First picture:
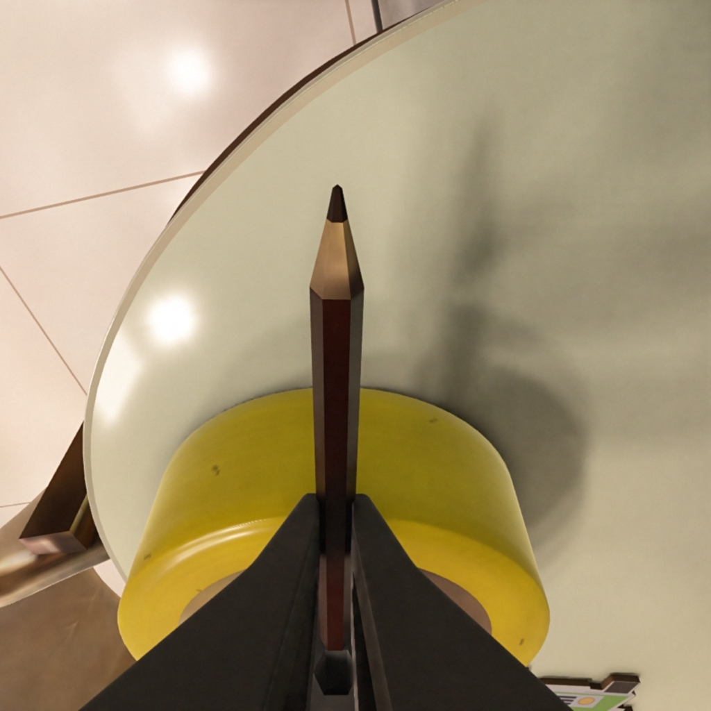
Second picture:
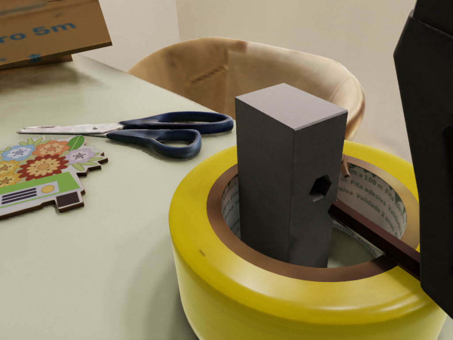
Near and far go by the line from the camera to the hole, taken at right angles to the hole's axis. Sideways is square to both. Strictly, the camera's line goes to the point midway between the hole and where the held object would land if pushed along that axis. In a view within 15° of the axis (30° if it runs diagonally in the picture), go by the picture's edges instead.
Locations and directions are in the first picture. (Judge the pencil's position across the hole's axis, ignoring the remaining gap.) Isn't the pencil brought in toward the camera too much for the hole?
No
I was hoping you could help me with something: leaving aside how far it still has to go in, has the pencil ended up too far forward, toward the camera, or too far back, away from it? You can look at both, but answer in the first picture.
back
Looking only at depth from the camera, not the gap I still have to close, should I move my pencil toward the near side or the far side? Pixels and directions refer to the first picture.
Toward the near side.
